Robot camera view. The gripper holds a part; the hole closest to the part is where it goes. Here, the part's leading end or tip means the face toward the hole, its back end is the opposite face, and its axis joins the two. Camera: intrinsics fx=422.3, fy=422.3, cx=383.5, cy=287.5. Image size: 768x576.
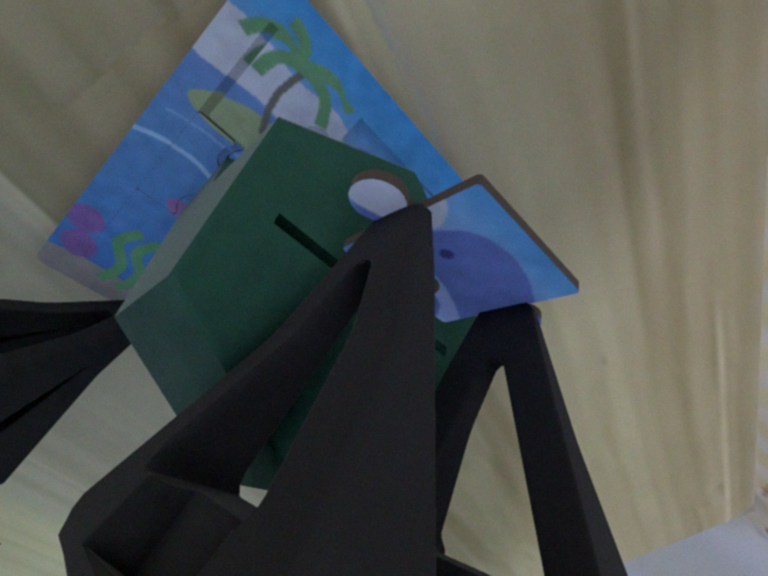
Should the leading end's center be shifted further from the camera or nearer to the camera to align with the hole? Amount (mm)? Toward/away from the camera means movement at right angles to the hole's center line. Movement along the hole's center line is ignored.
Nearer, 3.2 mm
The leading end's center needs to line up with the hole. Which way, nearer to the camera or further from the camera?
Nearer
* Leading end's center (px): (398, 284)
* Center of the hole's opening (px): (372, 294)
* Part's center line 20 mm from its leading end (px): (458, 264)
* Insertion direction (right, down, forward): [-0.69, 0.24, 0.69]
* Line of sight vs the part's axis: 48.3°
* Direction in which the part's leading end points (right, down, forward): [-0.69, 0.23, 0.69]
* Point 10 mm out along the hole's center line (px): (398, 285)
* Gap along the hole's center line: 7.1 mm
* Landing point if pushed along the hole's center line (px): (380, 290)
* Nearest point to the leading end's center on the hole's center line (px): (390, 288)
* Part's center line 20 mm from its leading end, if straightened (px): (458, 264)
